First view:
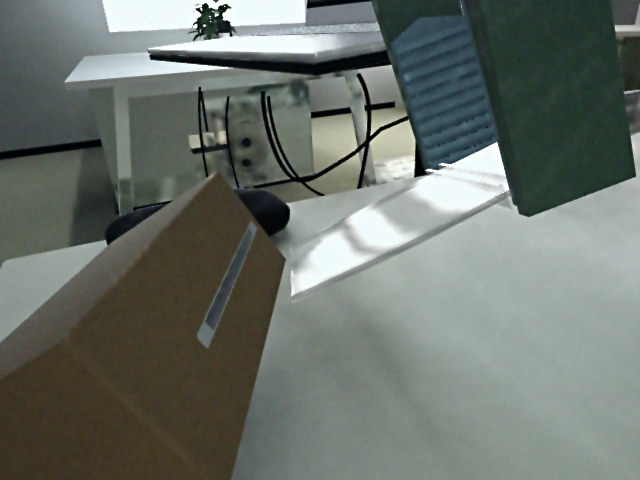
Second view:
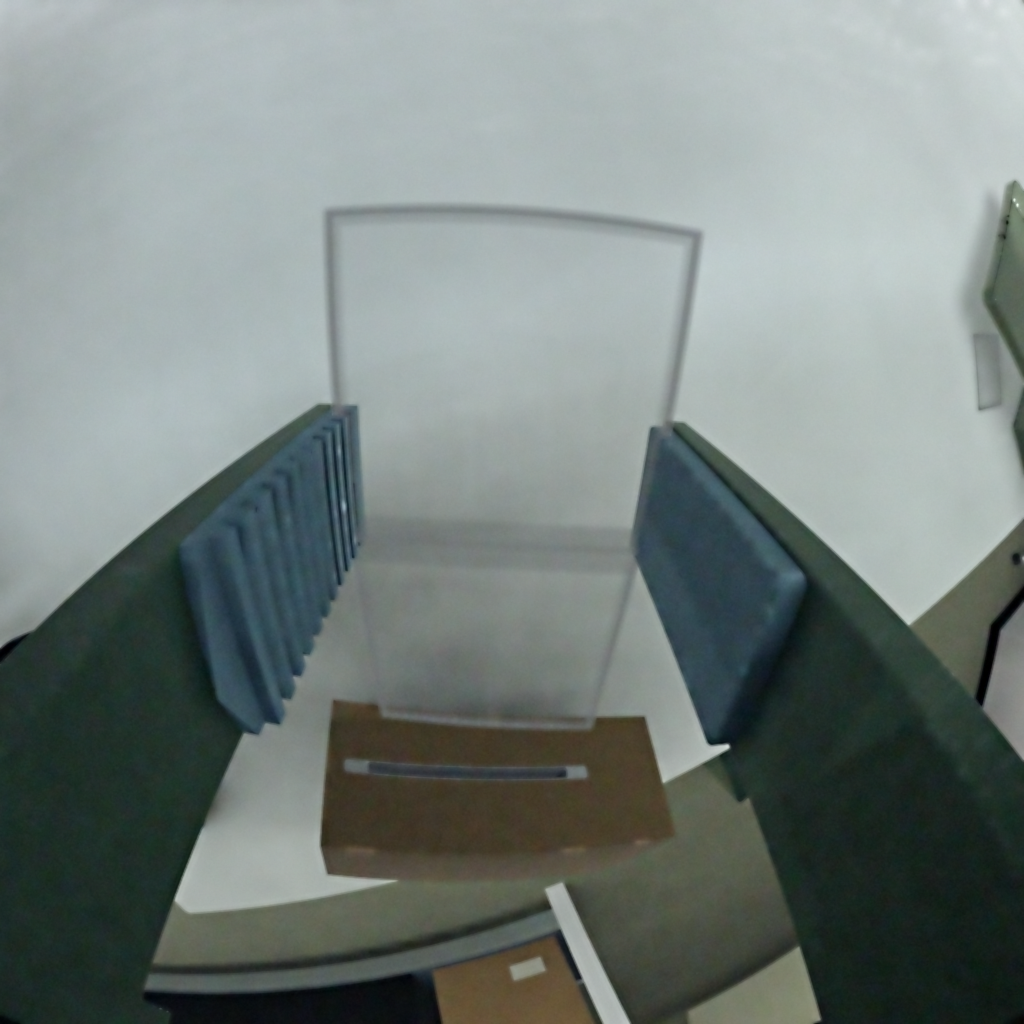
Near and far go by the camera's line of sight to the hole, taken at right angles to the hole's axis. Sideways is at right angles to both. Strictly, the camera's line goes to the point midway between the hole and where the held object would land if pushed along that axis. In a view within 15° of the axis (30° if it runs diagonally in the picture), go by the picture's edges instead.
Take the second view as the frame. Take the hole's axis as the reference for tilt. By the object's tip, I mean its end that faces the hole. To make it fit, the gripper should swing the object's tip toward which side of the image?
Left
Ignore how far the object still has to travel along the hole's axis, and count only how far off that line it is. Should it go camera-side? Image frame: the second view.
Yes.
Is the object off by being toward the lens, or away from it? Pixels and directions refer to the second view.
Away from the lens, 7.1 mm.
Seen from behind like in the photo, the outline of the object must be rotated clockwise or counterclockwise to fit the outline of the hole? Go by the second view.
counterclockwise
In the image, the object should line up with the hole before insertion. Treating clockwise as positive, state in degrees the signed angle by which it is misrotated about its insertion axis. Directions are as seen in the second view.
+8°
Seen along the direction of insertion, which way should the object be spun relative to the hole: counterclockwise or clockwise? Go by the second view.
It should be spun counterclockwise.
